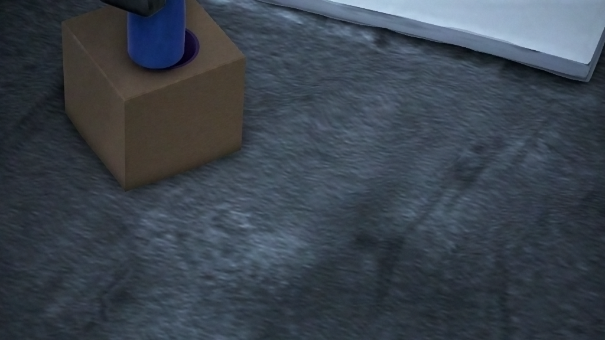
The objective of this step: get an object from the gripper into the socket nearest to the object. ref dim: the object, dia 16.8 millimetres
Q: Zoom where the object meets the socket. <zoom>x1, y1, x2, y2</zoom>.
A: <zoom>110, 0, 250, 140</zoom>
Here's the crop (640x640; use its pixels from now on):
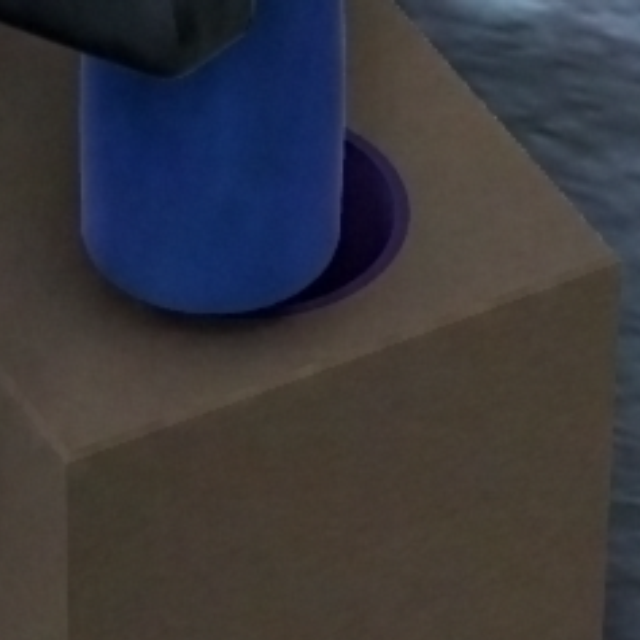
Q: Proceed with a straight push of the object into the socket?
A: Not yet. Shift the object 2 mm right and 5 mm to the far side. Then guide it straight in.
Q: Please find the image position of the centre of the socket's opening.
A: (246, 210)
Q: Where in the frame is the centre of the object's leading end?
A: (210, 228)
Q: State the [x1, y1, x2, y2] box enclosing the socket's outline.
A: [97, 113, 395, 308]
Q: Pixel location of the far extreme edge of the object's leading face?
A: (211, 142)
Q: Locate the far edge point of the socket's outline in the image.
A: (246, 113)
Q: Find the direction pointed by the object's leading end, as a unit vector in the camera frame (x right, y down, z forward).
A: [-0.07, 0.70, 0.71]
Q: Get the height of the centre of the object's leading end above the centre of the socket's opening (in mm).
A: 2 mm
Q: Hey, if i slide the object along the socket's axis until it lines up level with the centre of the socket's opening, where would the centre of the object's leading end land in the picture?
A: (210, 257)
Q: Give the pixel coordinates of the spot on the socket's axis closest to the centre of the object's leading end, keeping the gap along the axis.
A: (246, 181)
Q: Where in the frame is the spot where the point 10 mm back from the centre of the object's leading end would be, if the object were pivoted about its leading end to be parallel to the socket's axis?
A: (211, 109)
